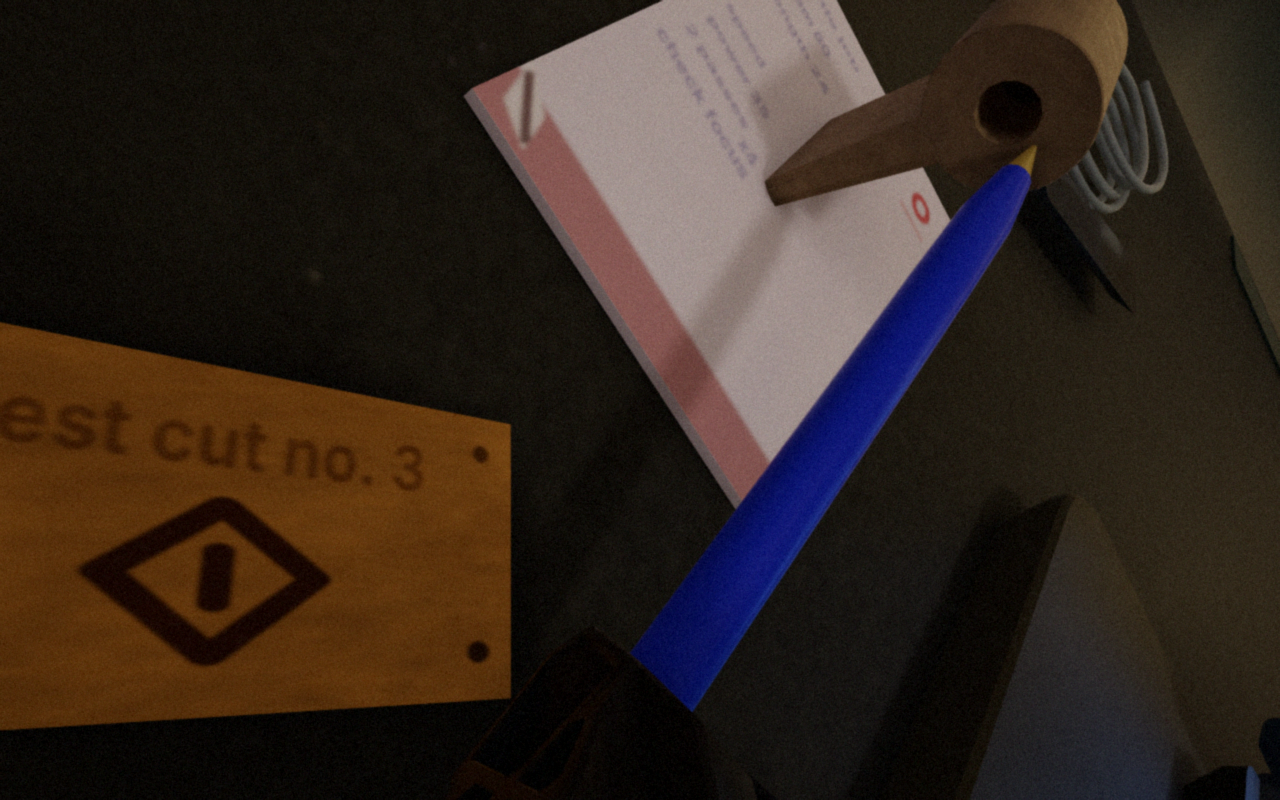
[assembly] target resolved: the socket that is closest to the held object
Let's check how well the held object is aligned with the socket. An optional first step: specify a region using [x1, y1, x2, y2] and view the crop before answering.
[940, 40, 1150, 250]
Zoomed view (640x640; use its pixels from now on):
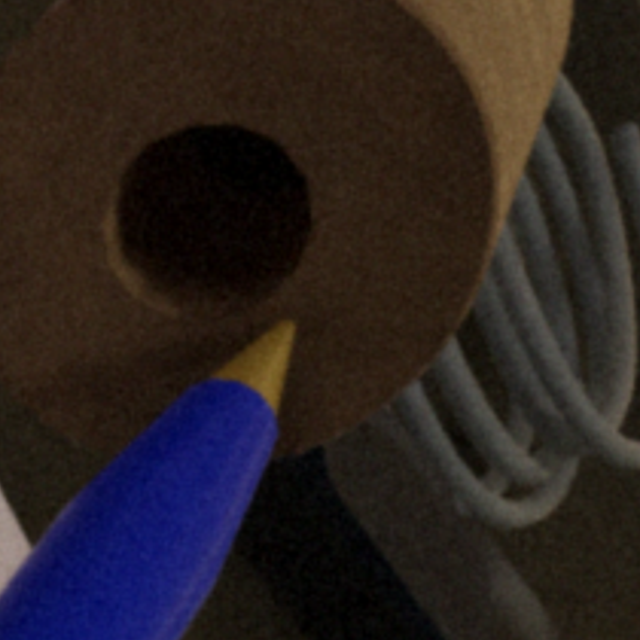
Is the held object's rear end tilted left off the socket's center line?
yes
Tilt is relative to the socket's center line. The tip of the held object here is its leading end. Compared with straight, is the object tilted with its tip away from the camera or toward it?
It's tilted with its tip toward the camera.
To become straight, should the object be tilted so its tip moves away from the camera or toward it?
It should be tilted so its tip moves away from the camera.
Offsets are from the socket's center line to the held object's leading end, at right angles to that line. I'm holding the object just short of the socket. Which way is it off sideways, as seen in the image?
Right.
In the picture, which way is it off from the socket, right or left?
right
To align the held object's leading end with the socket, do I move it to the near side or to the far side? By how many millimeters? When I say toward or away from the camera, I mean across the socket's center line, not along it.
near side, 3.3 mm
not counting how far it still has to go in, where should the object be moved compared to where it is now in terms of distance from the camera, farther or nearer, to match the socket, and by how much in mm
nearer, 3.3 mm
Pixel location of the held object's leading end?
(286, 327)
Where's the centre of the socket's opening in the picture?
(205, 224)
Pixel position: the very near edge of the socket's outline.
(256, 130)
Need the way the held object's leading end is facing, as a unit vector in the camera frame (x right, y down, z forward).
[0.58, -0.65, 0.50]
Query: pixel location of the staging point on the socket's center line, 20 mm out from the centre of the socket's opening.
(131, 344)
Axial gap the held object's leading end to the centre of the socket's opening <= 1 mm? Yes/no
yes
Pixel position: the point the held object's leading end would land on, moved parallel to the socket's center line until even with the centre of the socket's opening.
(288, 324)
